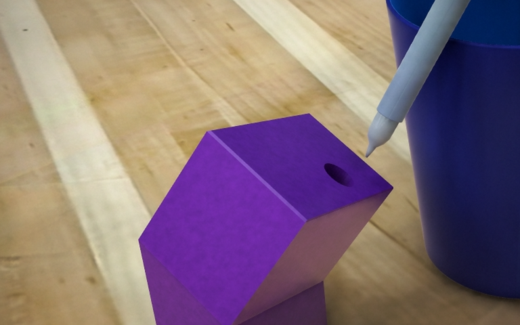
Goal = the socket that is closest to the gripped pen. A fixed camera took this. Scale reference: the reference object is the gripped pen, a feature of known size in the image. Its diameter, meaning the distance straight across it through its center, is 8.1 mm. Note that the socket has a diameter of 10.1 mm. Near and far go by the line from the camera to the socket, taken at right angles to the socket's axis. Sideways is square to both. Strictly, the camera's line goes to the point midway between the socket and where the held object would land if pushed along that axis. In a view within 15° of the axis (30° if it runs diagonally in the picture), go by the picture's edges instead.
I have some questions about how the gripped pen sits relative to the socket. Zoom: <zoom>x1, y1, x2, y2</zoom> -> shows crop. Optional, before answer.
<zoom>290, 50, 440, 200</zoom>
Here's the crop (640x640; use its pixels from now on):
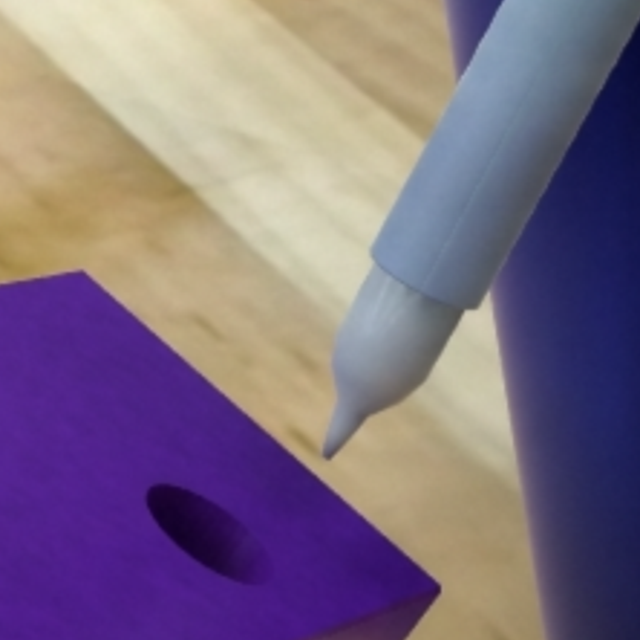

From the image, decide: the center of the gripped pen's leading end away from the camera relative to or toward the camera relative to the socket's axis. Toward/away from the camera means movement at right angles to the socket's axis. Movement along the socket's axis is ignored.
Away

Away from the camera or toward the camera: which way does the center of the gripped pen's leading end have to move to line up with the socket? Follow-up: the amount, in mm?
Toward, 5.6 mm

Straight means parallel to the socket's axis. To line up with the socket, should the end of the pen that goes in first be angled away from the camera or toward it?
away

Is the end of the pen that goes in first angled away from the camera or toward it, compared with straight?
toward

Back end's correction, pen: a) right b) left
a

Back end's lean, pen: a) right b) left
b
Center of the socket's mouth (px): (210, 534)
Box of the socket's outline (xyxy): [145, 484, 274, 585]
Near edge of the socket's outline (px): (192, 558)
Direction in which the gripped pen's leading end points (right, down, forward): [-0.42, 0.83, 0.36]
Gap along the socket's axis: 7.0 mm
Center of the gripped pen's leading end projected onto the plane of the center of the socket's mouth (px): (267, 537)
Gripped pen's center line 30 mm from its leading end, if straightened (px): (589, 96)
